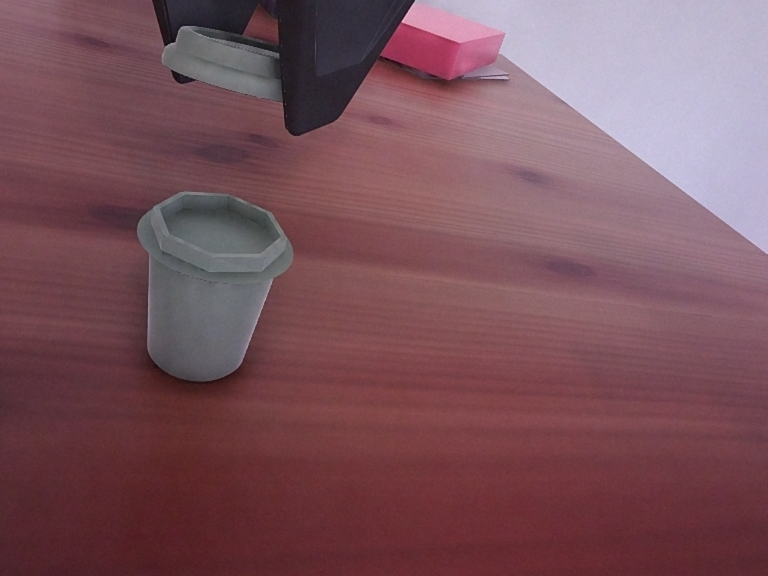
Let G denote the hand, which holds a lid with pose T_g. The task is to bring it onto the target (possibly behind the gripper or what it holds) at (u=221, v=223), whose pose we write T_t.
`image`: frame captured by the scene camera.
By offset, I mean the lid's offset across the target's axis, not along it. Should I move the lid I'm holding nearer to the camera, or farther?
I should move it nearer.

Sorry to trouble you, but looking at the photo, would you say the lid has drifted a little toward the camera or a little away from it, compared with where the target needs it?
away

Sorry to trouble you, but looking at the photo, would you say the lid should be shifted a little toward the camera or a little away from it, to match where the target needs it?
toward

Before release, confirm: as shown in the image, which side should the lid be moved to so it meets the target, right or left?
Left

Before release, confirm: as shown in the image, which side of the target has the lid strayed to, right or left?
Right

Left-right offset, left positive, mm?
-0.6 mm

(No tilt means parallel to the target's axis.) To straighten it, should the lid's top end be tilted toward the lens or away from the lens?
Toward the lens, 9 degrees.

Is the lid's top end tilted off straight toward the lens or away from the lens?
Away from the lens, 9 degrees.
